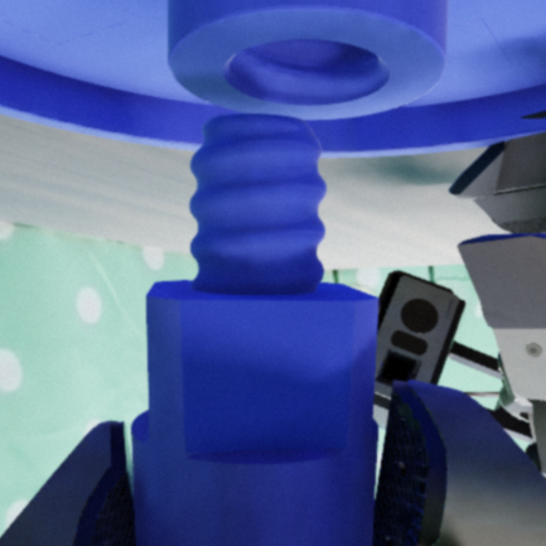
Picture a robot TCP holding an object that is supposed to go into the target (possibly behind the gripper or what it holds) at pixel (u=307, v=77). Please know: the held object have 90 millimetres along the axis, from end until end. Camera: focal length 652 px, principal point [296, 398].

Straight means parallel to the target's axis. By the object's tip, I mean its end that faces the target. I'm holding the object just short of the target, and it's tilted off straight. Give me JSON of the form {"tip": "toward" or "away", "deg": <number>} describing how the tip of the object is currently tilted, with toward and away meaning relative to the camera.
{"tip": "toward", "deg": 9}

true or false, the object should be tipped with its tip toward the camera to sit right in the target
false

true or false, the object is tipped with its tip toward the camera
true

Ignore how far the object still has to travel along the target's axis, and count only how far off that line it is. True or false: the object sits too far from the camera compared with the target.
False

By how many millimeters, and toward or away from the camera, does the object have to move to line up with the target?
1.9 mm away from the camera.

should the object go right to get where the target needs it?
yes
